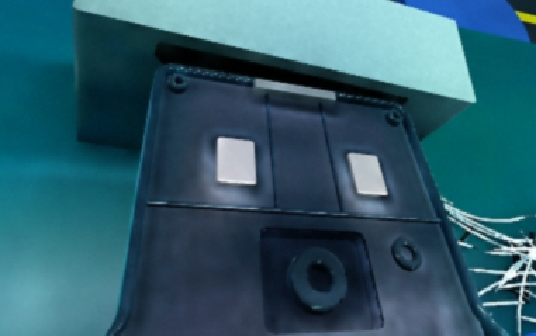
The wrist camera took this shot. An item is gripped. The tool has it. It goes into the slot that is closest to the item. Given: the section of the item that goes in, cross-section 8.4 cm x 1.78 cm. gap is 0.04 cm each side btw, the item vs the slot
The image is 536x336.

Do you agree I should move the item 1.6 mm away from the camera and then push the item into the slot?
Not yet. That move goes the wrong way. Swing the item's tail end 7° left and 10° away from the camera, pivoting on its leading end. Shift the item 1.6 mm towards the camera. Then push it straight in.

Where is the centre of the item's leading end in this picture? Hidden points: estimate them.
[286, 99]

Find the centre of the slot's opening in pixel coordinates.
[285, 86]

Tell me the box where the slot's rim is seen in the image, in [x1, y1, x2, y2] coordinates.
[155, 45, 407, 115]

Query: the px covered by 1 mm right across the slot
3.0

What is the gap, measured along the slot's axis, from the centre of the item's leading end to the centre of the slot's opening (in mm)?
4.3 mm

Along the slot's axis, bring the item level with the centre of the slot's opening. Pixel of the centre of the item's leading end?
[286, 88]

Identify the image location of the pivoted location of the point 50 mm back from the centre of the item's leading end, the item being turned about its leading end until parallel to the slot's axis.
[279, 265]
